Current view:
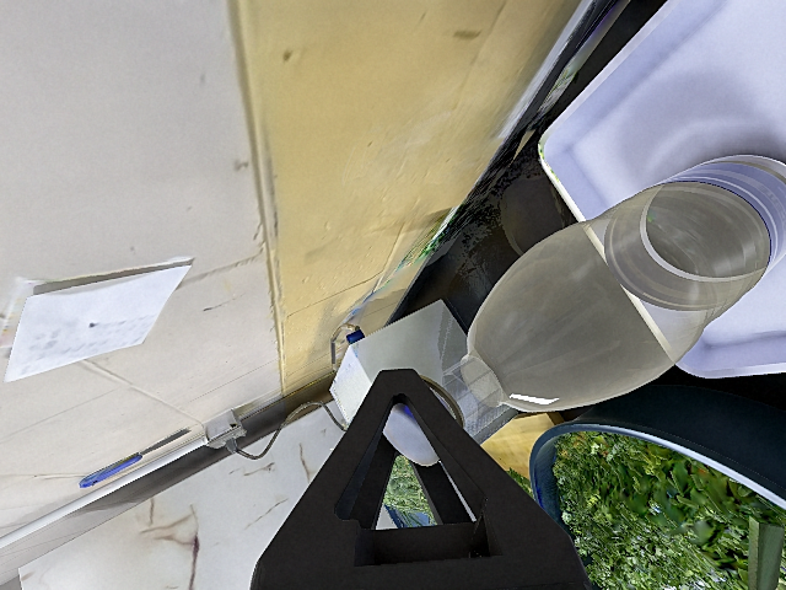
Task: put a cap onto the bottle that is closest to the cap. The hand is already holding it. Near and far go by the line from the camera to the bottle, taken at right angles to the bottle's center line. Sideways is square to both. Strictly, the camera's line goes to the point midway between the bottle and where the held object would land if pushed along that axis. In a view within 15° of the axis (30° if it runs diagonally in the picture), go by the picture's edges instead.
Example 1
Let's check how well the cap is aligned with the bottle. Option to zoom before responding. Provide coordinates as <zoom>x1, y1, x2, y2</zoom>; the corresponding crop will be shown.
<zoom>310, 320, 480, 490</zoom>
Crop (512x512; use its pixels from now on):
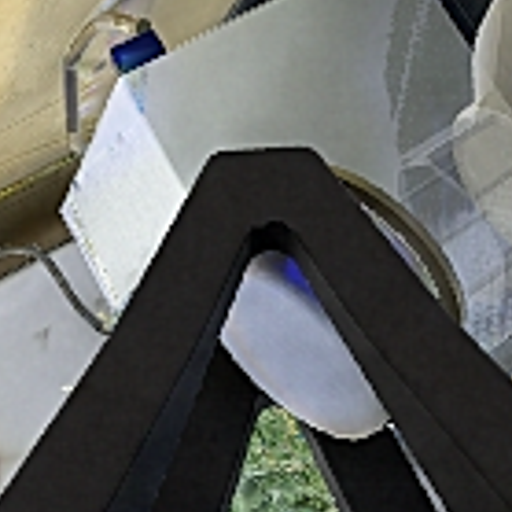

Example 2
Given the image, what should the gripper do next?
Swing the cap's tail end 14° up in the image and 9° away from the camera, pivoting on its leading end. Move the cap 3 mm down in the image and 7 mm away from the camera. Then guide it straight on.

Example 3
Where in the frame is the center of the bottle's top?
(445, 230)

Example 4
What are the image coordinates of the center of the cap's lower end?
(362, 257)

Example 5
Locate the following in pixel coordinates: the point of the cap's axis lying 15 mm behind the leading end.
(298, 335)

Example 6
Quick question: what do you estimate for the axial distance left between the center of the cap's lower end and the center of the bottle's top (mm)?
17 mm

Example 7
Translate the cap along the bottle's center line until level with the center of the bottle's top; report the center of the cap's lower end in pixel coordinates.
(449, 199)

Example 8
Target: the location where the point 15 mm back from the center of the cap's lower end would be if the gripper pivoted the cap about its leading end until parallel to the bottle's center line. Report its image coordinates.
(275, 315)
